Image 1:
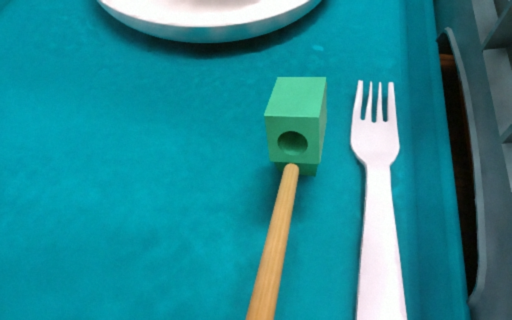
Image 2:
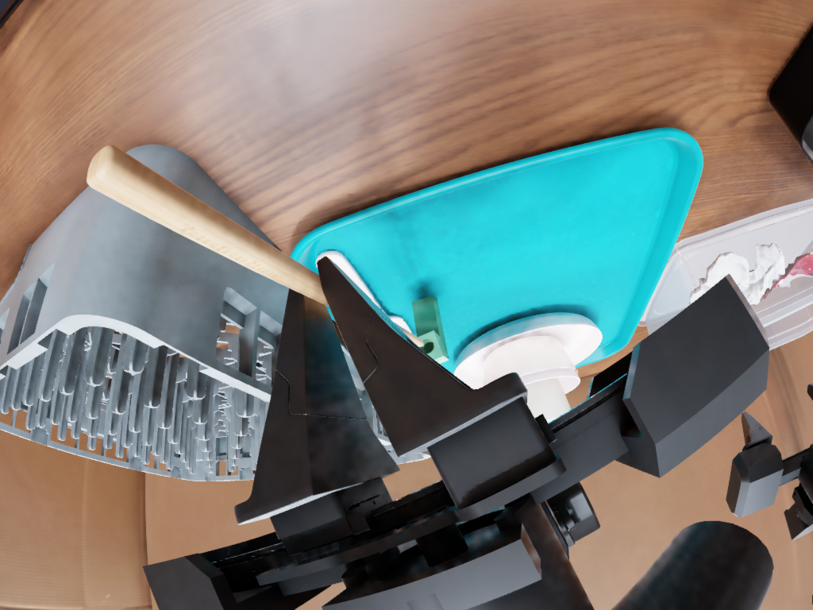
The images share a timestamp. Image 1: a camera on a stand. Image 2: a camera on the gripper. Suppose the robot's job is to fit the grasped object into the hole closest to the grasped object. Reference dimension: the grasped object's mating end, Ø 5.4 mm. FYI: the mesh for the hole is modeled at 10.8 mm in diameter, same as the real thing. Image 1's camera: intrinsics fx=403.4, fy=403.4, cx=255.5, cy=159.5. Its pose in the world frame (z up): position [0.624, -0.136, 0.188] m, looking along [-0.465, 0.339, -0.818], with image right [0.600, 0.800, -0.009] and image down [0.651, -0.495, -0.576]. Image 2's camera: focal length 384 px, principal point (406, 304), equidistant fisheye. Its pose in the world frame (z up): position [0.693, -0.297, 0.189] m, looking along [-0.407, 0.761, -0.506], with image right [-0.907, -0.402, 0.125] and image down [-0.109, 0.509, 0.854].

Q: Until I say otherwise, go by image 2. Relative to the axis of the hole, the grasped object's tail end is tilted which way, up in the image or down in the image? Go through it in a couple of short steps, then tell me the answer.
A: Leading end at (420, 343)
50 mm back along its center line: (402, 333)
If it were straight, that would be at (402, 330)
The difference has a component of 3.1 px down in the image
At about 1.69 px/mm, that's 3.1 / 1.69 = 1.8 mm
Its tail end leans asin(1.8 / 50) = 2° that way, so its leading end points up in the image
Final answer: Down
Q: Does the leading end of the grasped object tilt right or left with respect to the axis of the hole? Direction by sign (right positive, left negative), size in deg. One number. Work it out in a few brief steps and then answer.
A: Leading end at (420, 343)
50 mm back along its center line: (402, 333)
If it were straight, that would be at (402, 330)
The difference has a component of 0.6 px left
At about 1.67 px/mm, that's 0.6 / 1.67 = 0.4 mm
Its tail end leans asin(0.4 / 50) = 0° that way
Final answer: 0
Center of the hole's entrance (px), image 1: (292, 143)
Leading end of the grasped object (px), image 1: (292, 167)
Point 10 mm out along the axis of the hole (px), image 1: (287, 161)
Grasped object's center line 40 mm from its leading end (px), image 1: (271, 266)
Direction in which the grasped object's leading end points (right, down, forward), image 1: [0.20, -0.62, 0.76]
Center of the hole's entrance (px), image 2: (426, 346)
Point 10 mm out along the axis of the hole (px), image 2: (423, 344)
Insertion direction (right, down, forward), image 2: [0.24, 0.24, 0.94]
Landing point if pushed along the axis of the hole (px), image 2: (424, 345)
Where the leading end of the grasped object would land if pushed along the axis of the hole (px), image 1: (297, 145)
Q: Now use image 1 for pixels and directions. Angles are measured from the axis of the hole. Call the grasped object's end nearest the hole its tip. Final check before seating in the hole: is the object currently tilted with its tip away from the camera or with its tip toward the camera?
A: It is tilted with its tip 2° away from the camera.
